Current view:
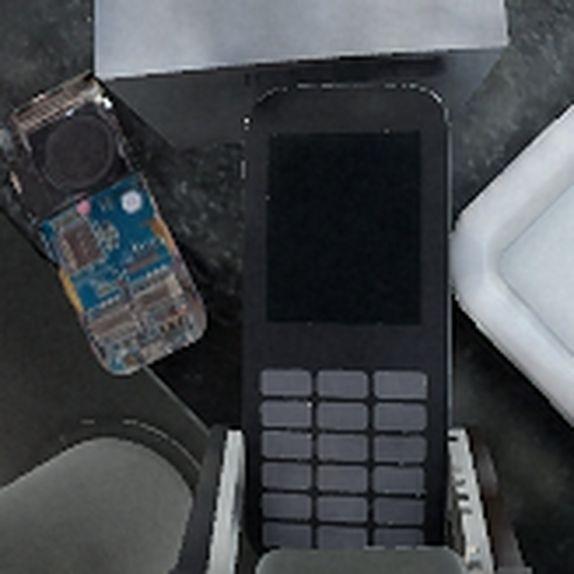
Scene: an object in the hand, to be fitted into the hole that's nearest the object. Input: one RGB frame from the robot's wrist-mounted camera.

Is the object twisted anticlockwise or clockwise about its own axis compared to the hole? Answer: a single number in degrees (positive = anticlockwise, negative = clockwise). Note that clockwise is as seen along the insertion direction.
8
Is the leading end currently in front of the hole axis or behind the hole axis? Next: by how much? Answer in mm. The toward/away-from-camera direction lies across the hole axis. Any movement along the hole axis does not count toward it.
Hard to tell from this view: somewhere between 6.0 mm in front and 8.0 mm behind. I'd look again from closer, or from another side.
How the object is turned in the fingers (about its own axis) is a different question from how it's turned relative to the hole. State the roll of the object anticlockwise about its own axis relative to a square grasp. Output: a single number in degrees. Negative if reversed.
9
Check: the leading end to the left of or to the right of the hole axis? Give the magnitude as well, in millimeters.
0.5 mm left
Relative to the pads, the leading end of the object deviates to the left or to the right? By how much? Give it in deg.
0°
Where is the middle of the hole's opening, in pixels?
(349, 72)
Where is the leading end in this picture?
(348, 90)
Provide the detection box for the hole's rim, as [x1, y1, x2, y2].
[240, 55, 458, 90]
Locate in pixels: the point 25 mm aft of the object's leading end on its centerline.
(348, 204)
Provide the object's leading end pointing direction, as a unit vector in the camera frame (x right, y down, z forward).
[0.01, -1.00, 0.05]
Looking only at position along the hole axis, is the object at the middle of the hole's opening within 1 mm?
No
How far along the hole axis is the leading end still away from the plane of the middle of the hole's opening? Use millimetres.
5.0 mm
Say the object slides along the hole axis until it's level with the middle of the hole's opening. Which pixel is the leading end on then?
(346, 68)
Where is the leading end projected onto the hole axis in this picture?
(351, 94)
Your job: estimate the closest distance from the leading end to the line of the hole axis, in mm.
3.6
